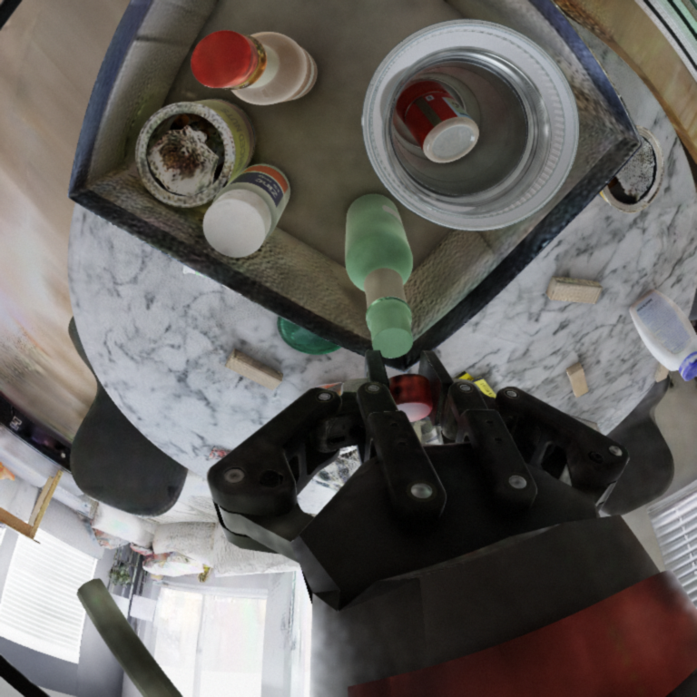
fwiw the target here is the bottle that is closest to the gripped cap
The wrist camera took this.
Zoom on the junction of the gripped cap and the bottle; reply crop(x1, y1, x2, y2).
crop(350, 300, 480, 430)
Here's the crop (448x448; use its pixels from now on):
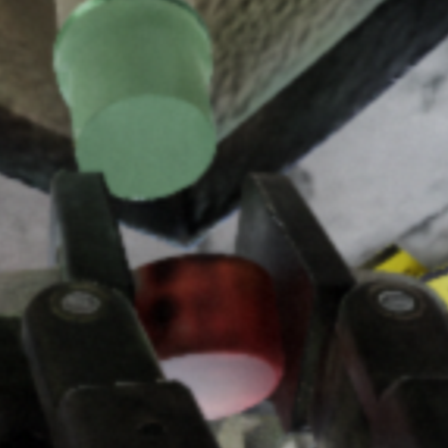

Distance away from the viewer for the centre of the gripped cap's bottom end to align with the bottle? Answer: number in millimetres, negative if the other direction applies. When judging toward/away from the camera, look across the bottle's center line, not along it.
0.0

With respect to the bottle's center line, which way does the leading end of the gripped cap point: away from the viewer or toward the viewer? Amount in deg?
11° toward

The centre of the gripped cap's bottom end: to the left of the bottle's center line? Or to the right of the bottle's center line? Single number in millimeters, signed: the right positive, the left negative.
2.5

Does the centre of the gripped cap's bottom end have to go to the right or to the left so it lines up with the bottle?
Left
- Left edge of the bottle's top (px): (75, 159)
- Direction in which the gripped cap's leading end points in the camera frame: [-0.03, -0.80, 0.60]
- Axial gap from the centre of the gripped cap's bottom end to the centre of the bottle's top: 30.4 mm
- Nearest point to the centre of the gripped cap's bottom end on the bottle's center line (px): (166, 301)
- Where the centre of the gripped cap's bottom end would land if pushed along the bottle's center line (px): (162, 146)
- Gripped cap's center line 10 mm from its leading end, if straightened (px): (193, 358)
